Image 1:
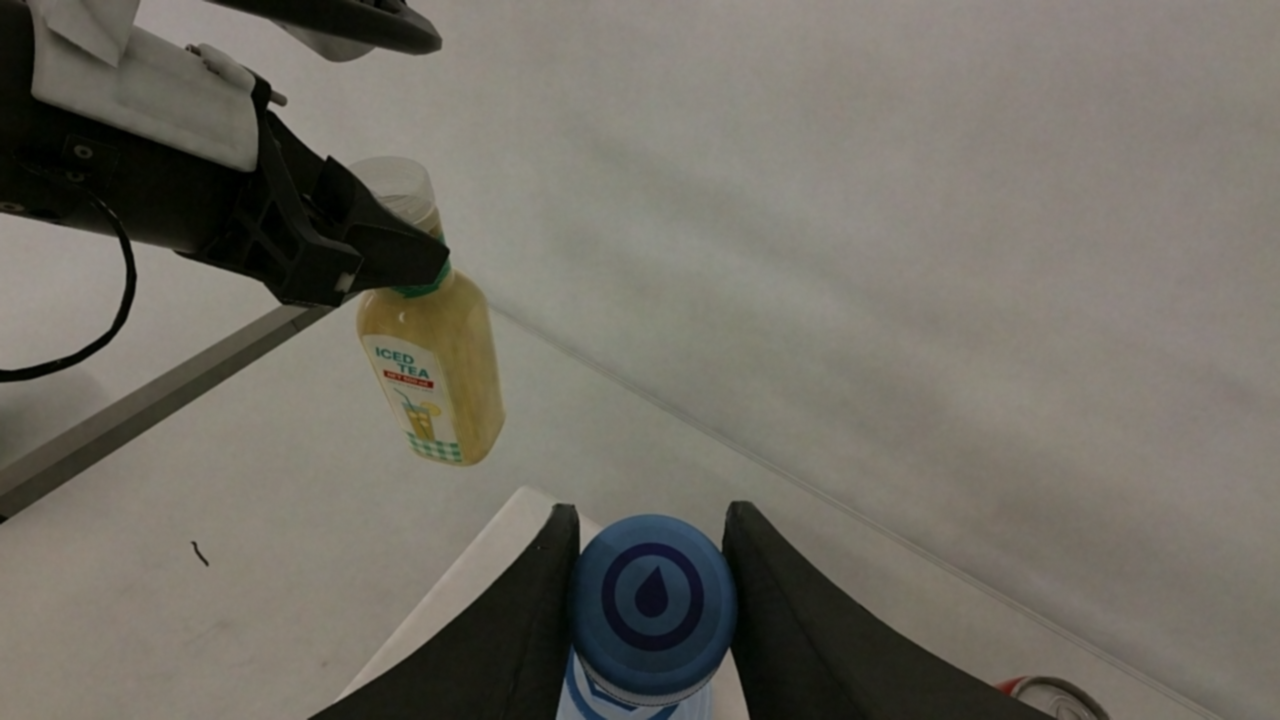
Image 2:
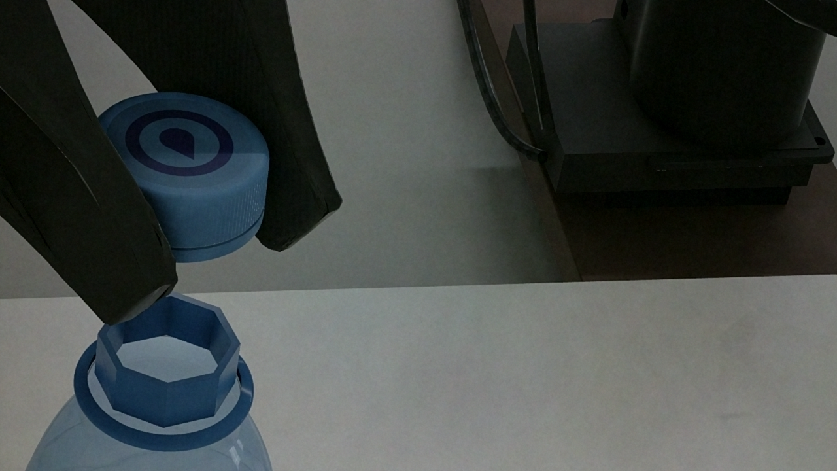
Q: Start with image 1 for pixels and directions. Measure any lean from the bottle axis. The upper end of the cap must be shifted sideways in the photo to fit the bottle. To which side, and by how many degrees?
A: Right, 2°

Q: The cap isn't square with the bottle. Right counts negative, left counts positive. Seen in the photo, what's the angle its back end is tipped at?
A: 2°

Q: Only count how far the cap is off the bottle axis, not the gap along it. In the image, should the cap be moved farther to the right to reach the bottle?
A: No

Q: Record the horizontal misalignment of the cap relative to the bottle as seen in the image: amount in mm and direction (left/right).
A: 3 mm right

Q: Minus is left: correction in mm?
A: -3 mm
